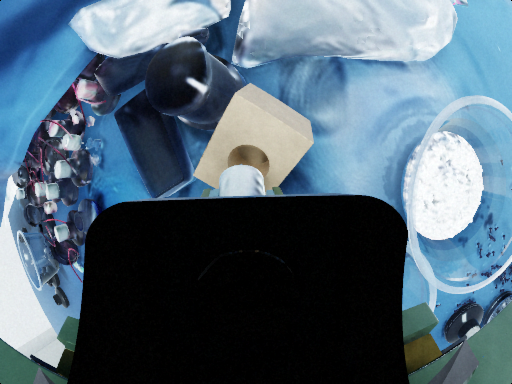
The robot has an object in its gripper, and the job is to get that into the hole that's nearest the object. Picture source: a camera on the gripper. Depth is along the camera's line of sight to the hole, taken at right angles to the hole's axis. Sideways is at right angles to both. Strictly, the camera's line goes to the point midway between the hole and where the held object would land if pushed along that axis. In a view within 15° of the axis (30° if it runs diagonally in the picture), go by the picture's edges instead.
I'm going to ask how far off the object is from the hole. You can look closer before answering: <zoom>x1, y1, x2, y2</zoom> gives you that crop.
<zoom>180, 130, 280, 230</zoom>
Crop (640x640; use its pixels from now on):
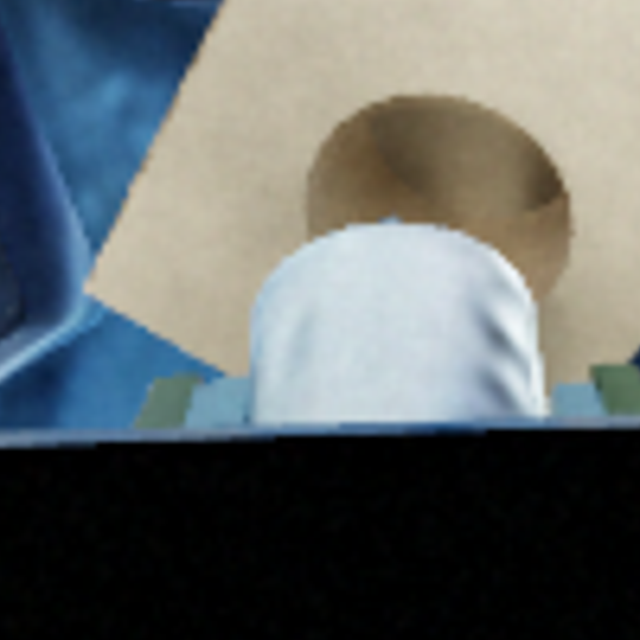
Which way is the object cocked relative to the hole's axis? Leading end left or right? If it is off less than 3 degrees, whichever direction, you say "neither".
left
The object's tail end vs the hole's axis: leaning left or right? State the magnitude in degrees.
right, 17 degrees
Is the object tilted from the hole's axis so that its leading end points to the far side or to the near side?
near side
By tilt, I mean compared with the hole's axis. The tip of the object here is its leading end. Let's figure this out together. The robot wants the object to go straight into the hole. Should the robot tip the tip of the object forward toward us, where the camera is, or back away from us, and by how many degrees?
Back away from us, 6 degrees.
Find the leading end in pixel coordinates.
(389, 222)
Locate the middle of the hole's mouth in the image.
(436, 219)
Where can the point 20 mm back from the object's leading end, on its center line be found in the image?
(395, 383)
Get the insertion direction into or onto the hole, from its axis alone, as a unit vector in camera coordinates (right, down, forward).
[0.17, -0.58, 0.80]
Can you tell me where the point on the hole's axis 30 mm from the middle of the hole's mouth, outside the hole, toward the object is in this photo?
(356, 411)
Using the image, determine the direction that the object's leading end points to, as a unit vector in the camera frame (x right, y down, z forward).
[-0.07, -0.74, 0.67]
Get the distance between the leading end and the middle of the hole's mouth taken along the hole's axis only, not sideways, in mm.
1.5 mm
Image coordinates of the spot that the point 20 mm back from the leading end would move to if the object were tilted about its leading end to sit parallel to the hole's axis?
(333, 342)
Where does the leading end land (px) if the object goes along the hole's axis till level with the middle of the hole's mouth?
(393, 214)
